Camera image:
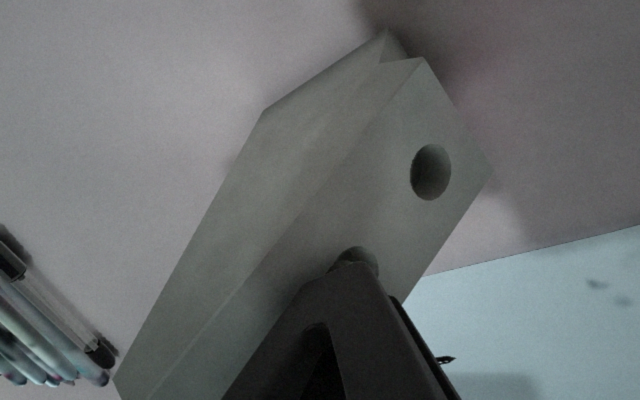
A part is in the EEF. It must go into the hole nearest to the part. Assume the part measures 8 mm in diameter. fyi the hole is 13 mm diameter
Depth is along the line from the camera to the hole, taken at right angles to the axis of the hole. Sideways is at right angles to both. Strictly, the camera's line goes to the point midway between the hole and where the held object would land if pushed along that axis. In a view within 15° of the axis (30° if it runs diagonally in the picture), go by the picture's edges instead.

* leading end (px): [340, 278]
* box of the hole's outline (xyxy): [329, 245, 378, 306]
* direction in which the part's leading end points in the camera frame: [-0.42, -0.26, 0.87]
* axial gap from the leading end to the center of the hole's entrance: 1 mm
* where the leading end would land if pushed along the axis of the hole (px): [337, 276]
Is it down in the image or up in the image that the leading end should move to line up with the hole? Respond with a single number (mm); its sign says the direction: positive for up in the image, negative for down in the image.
1
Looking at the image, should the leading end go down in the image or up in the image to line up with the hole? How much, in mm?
up, 1 mm
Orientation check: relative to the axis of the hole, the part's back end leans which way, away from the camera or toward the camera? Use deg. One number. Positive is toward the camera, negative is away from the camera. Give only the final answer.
3
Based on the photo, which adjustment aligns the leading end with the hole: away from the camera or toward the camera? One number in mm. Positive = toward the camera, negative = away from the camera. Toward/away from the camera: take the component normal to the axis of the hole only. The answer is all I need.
-4
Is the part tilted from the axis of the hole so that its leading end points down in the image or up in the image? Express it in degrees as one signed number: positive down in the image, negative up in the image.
-10
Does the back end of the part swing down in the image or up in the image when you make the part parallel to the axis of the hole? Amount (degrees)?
up, 10 degrees
